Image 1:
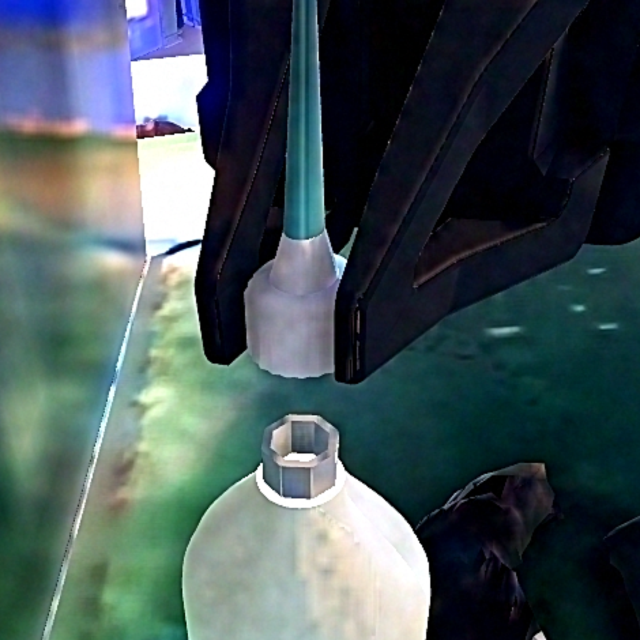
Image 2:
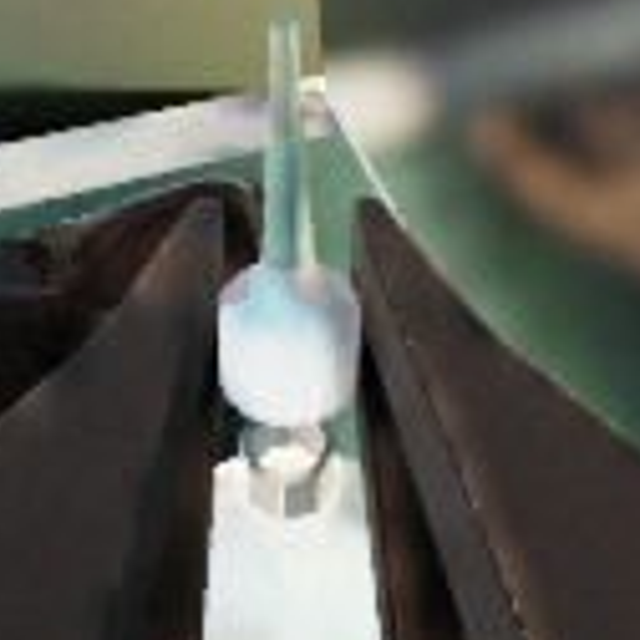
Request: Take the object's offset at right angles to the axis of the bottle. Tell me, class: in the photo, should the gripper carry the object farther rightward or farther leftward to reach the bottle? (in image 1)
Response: It should carry it farther leftward.
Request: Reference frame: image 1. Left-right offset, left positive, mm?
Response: -1 mm
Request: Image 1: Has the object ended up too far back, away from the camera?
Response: Yes
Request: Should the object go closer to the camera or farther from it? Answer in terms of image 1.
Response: Closer
